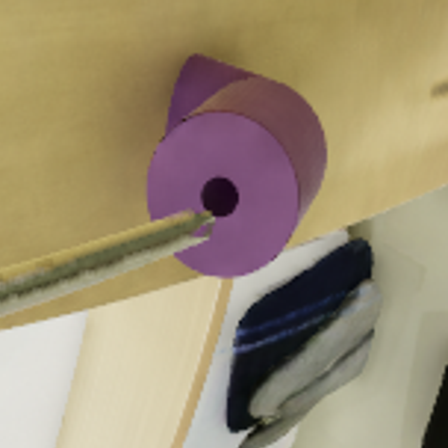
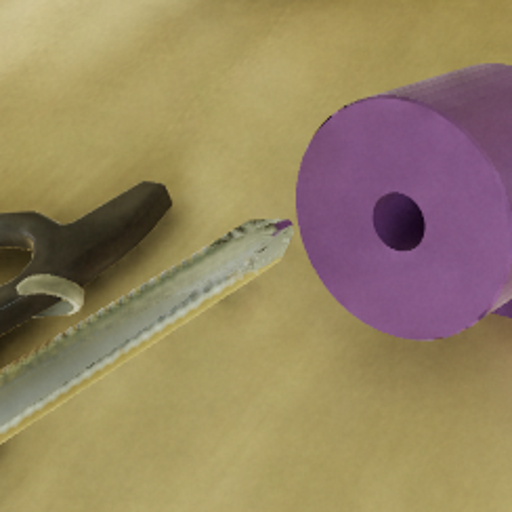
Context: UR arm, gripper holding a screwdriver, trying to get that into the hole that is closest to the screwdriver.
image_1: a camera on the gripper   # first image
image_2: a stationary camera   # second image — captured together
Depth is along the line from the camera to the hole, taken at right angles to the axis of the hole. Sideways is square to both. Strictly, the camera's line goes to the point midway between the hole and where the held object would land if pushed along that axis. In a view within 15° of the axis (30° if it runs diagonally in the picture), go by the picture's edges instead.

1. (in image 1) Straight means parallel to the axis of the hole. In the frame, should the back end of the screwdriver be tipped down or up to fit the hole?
down
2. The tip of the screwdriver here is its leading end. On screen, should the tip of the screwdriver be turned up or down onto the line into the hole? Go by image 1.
up
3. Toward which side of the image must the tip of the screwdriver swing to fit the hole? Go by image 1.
Left
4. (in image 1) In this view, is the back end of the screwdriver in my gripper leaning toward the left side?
Yes
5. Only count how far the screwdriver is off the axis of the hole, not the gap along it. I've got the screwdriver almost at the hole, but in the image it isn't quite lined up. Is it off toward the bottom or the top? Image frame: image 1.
top
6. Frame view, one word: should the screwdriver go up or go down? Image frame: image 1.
down
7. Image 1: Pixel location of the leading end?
x=210, y=219
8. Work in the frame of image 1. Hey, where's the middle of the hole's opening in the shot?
x=219, y=197
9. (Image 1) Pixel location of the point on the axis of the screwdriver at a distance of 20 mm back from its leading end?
x=150, y=242
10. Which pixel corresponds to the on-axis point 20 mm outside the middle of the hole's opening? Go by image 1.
x=185, y=233
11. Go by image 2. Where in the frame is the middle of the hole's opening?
x=398, y=222
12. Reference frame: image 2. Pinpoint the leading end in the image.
x=287, y=226
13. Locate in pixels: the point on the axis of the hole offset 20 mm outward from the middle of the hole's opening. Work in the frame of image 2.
x=308, y=265
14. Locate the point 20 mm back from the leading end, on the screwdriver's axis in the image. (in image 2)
x=160, y=306
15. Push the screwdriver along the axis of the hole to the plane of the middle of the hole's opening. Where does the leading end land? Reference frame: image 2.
x=377, y=187
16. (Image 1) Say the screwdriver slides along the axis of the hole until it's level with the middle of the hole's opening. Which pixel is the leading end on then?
x=241, y=184
